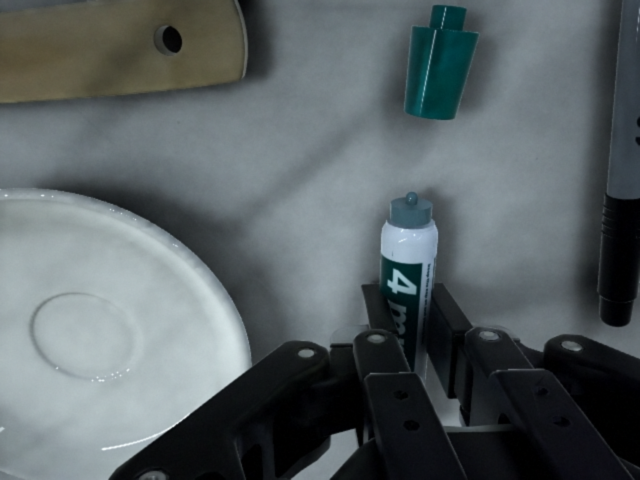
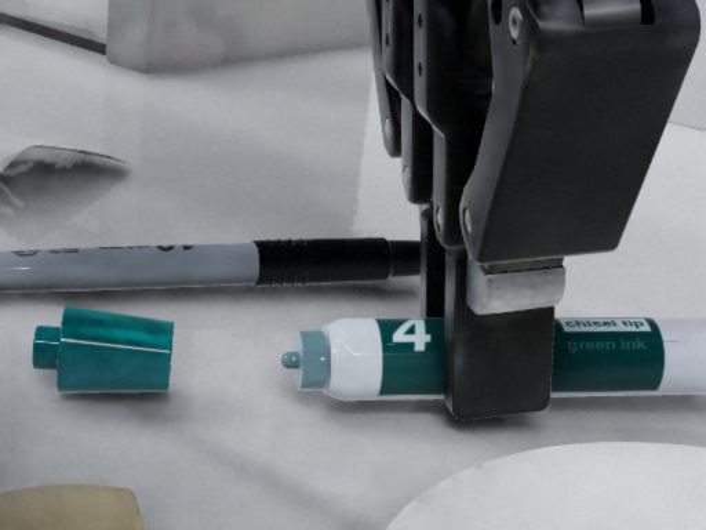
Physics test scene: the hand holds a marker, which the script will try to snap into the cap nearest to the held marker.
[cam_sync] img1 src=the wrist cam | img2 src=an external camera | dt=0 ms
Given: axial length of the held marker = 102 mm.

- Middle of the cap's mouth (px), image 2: (171, 356)

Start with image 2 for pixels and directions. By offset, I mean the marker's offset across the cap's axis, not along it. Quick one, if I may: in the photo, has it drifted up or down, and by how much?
Up, 1 mm

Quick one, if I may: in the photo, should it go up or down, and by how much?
Down, 1 mm
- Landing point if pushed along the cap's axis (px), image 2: (171, 352)
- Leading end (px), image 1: (412, 191)
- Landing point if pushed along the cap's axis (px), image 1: (426, 115)

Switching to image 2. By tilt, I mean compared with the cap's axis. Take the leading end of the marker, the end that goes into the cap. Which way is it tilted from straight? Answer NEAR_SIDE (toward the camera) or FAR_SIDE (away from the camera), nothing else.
NEAR_SIDE

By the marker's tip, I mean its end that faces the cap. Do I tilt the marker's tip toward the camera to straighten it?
No.
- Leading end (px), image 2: (280, 360)
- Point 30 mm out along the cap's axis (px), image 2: (313, 366)
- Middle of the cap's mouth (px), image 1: (429, 114)
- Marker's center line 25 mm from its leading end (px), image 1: (407, 266)
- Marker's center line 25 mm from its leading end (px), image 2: (396, 359)

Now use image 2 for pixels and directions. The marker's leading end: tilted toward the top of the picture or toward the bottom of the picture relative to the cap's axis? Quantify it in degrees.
5° down

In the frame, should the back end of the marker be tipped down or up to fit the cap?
down

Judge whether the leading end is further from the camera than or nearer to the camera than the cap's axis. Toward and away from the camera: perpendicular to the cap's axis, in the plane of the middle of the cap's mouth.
Nearer

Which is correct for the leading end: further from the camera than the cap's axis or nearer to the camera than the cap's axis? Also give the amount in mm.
2 mm nearer
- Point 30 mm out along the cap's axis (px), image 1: (411, 211)
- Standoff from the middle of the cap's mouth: 23 mm
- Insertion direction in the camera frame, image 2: [-0.99, -0.08, -0.12]
